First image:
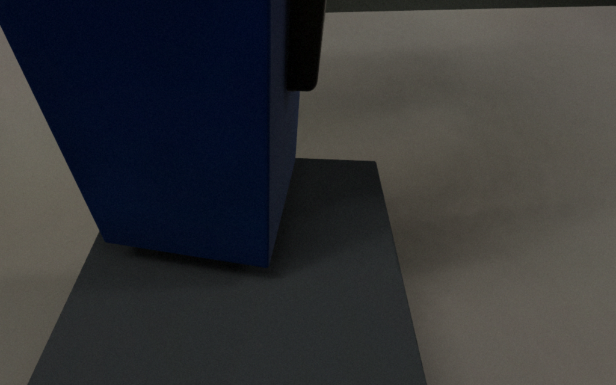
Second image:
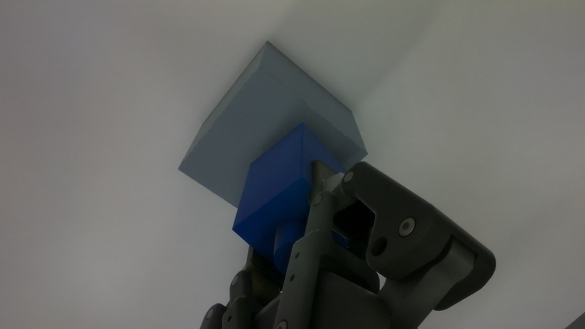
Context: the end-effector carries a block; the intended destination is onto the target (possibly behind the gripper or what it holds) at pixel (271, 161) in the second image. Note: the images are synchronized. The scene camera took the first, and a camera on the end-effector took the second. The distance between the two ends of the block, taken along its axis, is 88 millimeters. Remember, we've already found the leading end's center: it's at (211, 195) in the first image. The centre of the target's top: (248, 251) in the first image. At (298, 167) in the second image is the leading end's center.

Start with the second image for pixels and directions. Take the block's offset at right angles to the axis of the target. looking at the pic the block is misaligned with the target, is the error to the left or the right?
to the right
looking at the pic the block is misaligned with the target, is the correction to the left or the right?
to the left
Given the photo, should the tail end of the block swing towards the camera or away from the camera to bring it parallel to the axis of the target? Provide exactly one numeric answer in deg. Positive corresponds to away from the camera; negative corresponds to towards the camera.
1
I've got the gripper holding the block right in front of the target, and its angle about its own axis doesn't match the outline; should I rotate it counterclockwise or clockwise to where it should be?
Rotate it 9° counterclockwise.
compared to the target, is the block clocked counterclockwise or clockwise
clockwise
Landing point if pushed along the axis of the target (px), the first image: (214, 216)
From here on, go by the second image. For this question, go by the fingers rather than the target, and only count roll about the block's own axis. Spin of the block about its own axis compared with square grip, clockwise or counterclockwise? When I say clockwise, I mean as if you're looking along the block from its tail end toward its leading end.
Clockwise
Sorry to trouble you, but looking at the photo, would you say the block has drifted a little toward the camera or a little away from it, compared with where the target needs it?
toward
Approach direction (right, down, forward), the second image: [0.00, -0.47, 0.88]
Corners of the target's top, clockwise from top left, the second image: (259, 65), (369, 153), (281, 238), (176, 169)
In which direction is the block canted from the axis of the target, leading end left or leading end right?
Right
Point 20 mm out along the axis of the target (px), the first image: (245, 203)
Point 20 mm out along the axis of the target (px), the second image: (270, 176)
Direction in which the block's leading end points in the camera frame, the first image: [-0.07, 0.70, 0.71]
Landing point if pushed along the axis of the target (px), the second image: (298, 160)
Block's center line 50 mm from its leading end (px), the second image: (297, 211)
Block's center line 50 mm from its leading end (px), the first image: (187, 32)
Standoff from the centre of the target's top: 9.3 mm
